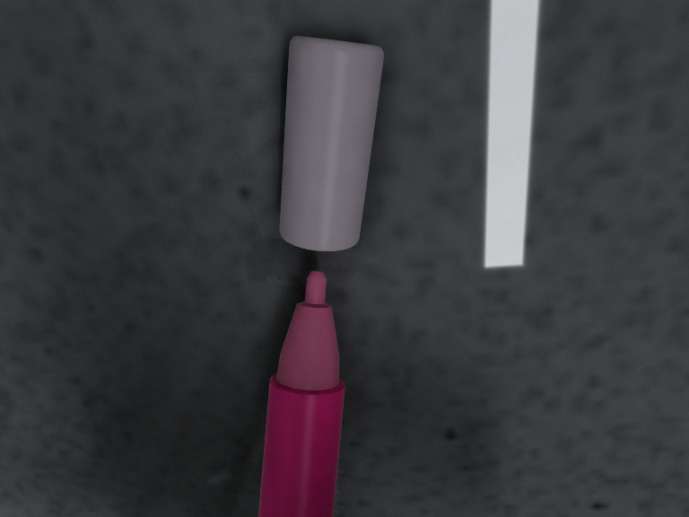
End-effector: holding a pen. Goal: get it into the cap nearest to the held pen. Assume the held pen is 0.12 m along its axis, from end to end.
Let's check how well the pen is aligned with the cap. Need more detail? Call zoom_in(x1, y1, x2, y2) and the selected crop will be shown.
zoom_in(220, 210, 440, 430)
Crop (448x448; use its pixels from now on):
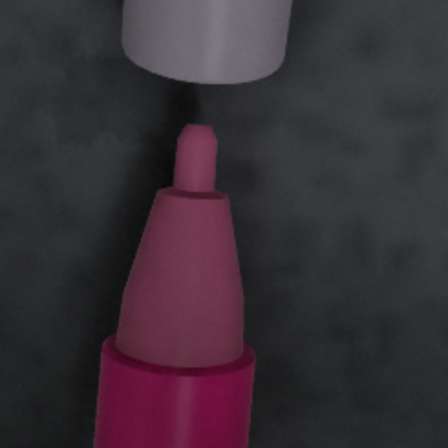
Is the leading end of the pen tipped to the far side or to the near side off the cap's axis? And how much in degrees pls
Far side, 23°
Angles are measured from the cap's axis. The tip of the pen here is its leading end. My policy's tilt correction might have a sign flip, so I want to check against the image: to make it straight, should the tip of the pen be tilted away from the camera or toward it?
The tip should be tilted toward the camera.
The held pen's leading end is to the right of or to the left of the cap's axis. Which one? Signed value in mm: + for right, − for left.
0.3
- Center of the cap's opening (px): (203, 50)
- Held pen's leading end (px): (198, 125)
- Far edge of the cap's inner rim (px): (205, 25)
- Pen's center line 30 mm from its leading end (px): (173, 417)
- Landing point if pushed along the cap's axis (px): (205, 59)
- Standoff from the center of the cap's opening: 7.2 mm
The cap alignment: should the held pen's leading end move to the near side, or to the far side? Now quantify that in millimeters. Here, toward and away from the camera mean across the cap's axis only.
Far side, 2.2 mm
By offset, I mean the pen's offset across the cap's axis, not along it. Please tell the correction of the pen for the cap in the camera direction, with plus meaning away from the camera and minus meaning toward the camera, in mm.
+2.2 mm
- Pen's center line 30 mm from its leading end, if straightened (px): (176, 357)
